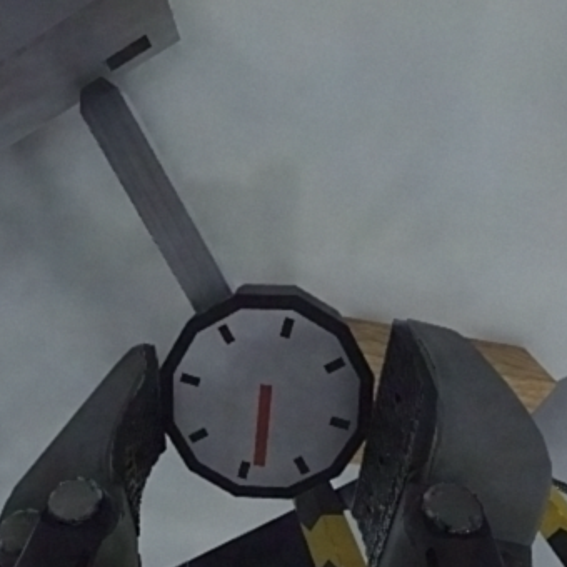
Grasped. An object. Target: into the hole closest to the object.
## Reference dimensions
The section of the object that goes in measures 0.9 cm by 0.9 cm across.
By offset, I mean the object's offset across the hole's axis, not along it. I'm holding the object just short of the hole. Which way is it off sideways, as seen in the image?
Left.

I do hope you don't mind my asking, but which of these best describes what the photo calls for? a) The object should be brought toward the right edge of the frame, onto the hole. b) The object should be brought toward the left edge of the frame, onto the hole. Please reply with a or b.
a

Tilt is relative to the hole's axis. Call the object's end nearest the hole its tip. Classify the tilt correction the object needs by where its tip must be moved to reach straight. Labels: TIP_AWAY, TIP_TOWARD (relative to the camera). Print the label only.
TIP_TOWARD

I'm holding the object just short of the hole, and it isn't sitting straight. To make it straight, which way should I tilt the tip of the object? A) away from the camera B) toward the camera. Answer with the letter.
B

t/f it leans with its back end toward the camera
true

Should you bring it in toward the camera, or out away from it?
In toward the camera

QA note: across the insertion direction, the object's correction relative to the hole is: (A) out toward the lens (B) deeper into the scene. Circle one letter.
A

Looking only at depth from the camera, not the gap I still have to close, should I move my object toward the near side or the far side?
Toward the near side.
